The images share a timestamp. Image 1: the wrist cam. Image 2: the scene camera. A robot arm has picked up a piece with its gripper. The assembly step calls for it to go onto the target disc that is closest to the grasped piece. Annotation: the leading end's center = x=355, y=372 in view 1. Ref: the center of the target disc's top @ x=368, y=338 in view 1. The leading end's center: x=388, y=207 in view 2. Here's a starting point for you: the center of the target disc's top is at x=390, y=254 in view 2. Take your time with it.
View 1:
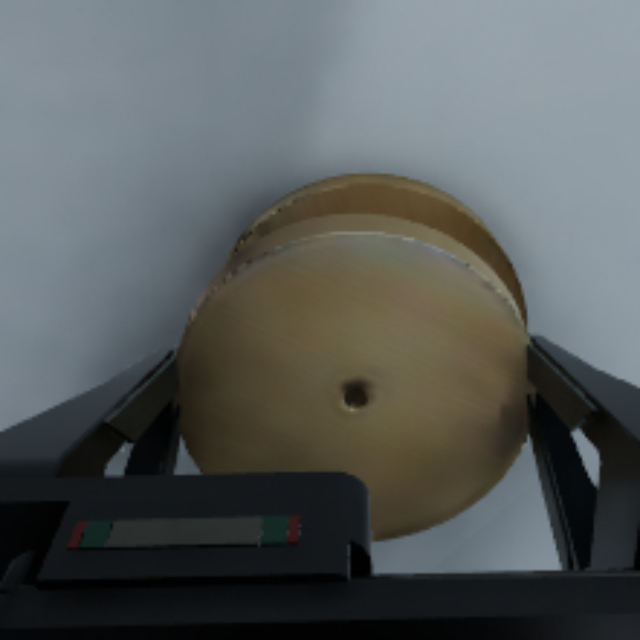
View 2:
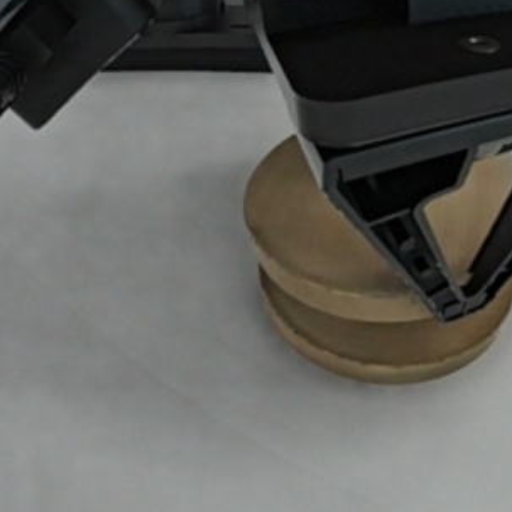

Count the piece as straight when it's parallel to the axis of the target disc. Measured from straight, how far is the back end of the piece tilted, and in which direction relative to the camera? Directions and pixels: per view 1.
6°, away from the camera

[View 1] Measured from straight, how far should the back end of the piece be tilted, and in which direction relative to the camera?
6°, toward the camera

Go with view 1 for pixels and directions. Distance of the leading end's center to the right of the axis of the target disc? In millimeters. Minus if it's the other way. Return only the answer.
-3.9

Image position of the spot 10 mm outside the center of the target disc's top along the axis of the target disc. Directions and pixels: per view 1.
x=369, y=355

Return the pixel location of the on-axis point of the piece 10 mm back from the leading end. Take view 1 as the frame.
x=355, y=396

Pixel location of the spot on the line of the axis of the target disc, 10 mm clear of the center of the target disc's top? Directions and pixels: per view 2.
x=392, y=233

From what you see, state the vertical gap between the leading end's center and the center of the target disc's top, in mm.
18.2 mm

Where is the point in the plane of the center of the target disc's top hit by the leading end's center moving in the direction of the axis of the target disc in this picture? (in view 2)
x=384, y=246

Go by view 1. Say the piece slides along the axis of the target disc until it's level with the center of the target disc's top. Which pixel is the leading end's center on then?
x=355, y=340

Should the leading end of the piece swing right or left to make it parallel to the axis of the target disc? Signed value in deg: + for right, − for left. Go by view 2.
-5
